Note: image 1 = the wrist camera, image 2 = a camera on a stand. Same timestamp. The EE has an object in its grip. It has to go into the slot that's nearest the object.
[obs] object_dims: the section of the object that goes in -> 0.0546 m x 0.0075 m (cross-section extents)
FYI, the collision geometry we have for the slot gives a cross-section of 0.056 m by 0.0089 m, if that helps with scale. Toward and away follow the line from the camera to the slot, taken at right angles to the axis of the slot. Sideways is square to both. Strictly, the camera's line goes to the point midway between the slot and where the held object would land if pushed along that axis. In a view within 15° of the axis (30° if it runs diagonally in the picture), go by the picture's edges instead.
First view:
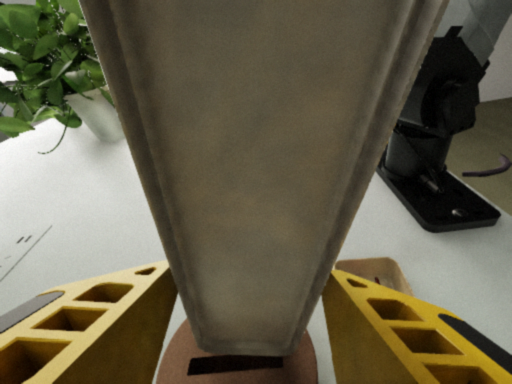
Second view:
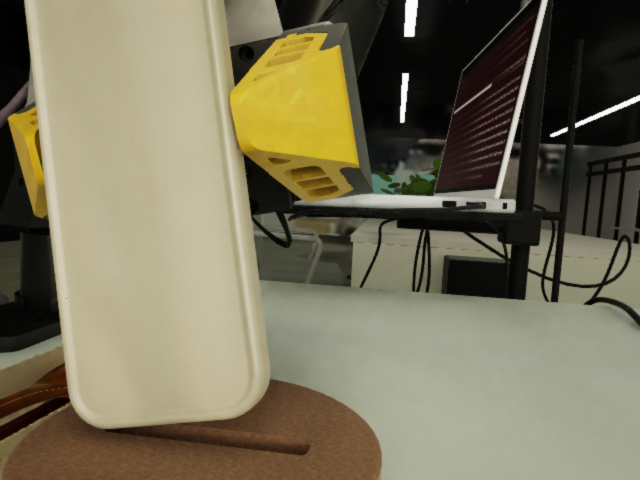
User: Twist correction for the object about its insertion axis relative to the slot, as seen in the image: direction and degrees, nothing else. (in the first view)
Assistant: counterclockwise 3°

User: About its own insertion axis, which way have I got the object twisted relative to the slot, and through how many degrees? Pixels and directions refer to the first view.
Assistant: Clockwise, through 3 degrees.

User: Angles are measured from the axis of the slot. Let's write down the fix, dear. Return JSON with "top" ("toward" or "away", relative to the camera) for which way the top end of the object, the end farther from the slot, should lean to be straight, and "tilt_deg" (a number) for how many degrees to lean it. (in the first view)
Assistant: {"top": "away", "tilt_deg": 10}

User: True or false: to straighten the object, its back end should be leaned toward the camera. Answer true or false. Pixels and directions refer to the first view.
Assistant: false

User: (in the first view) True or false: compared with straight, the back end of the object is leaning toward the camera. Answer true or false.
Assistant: true

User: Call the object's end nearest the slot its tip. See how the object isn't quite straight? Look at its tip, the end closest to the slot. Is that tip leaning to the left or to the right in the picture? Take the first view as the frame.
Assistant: Left

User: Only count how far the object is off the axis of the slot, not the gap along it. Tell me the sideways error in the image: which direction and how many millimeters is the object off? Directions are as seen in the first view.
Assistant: Right, 9.6 mm

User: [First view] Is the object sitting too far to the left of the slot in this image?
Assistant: No

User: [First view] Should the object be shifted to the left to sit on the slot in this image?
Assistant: Yes
